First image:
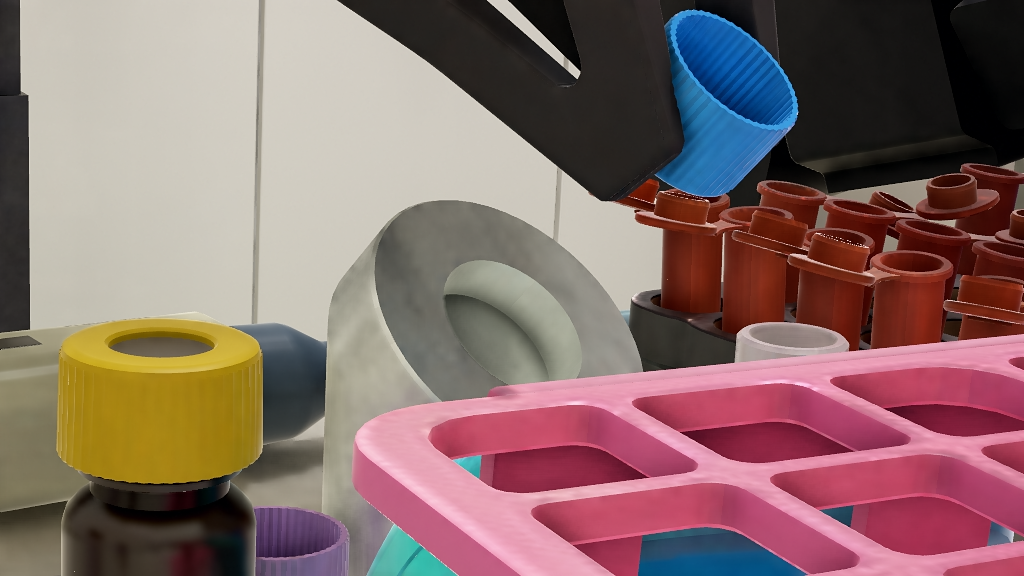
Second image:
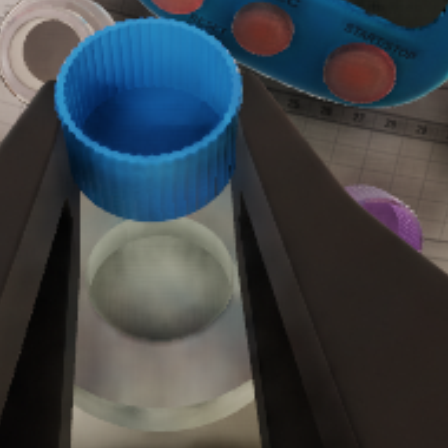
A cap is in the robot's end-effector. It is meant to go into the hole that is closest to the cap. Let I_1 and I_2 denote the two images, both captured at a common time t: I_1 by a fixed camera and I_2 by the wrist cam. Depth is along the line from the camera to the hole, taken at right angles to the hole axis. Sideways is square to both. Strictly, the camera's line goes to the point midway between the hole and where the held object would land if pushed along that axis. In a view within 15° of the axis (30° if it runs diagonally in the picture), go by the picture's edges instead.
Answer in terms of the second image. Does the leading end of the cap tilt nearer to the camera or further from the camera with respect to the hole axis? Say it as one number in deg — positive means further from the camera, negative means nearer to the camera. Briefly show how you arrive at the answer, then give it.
If it were straight, the cap would be seen about 33° from end-on
It's seen about 33° from end-on
Its tail end leans 33 - 33 = 0°
Answer: 0
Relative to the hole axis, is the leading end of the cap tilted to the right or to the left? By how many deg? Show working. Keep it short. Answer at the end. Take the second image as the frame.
Leading end at x=153, y=152
10 mm back along its center line: x=149, y=107
If it were straight, that would be at x=151, y=106
The difference has a component of 1.4 px to the left
At about 8.68 px/mm, that's 1.4 / 8.68 = 0.2 mm
Its tail end leans asin(0.2 / 10) = 1° that way, so its leading end points to the right
Answer: 1° right
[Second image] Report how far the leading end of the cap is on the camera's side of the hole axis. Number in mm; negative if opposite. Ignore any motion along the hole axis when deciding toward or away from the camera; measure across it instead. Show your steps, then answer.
The second image: leading end at x=153, y=152, hole at x=159, y=275
The first image: leading end at x=670, y=139, hole at x=513, y=325
Let g be the gap along the axis, d the offset away from the second image's camera, and s the offset to the right in the second image
s ≈ -0.2 mm
In the second image it looks 15.6 mm out along the axis: 0.42 g + 0.91 d = 15.6
In the first image it looks 32.6 mm out along the axis: 0.79 g - 0.24 d - 0.56 s = 32.6
Solving: g = 40.6 mm, d = -1.6 mm
Answer: 1.6
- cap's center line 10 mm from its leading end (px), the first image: x=715, y=90
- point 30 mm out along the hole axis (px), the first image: x=631, y=198
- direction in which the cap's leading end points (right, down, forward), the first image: [-0.54, 0.60, 0.59]
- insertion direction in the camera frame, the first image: [-0.54, 0.59, 0.60]
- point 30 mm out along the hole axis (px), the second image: x=155, y=183
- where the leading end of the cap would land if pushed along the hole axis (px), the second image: x=158, y=284
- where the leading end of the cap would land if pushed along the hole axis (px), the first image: x=508, y=316
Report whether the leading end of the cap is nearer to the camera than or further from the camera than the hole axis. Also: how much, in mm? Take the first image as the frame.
0.9 mm further
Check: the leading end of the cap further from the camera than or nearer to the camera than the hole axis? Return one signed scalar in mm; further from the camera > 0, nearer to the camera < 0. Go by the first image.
0.9
